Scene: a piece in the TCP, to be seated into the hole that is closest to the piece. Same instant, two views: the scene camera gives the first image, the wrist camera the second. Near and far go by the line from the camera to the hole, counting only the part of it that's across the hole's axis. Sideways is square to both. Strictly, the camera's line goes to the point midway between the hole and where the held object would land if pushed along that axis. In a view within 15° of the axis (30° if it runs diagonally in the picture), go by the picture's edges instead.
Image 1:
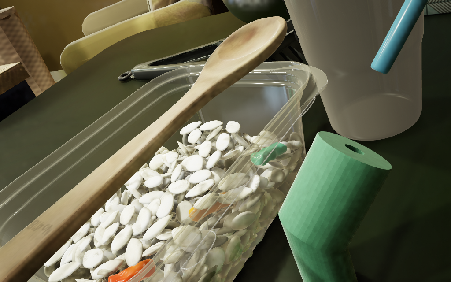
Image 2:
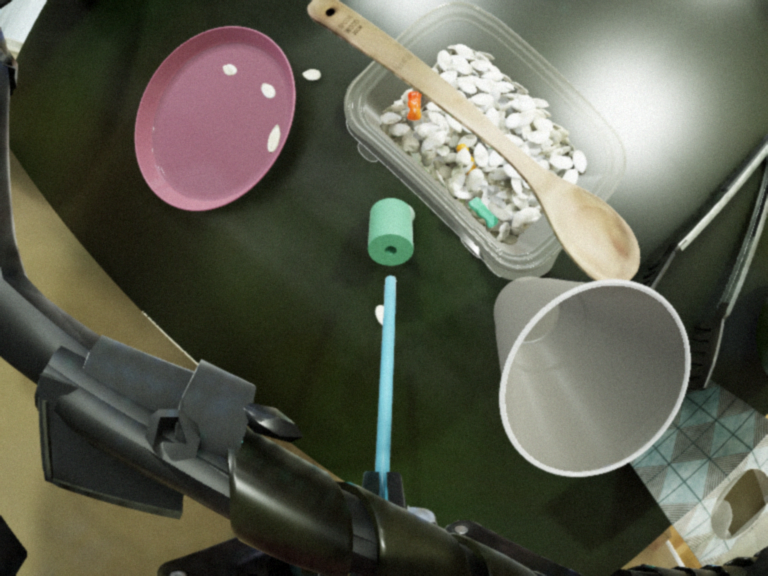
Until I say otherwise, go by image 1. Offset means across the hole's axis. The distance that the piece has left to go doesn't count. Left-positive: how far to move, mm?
-5.5 mm
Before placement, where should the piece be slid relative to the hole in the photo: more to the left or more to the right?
It should be slid more to the right.
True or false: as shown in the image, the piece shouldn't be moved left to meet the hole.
True
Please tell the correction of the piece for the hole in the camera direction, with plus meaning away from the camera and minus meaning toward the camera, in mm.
+2.8 mm
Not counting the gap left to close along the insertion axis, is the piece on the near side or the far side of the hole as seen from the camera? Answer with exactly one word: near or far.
near
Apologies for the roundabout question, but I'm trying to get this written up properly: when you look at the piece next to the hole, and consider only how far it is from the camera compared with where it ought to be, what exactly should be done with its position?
Move it farther from the camera
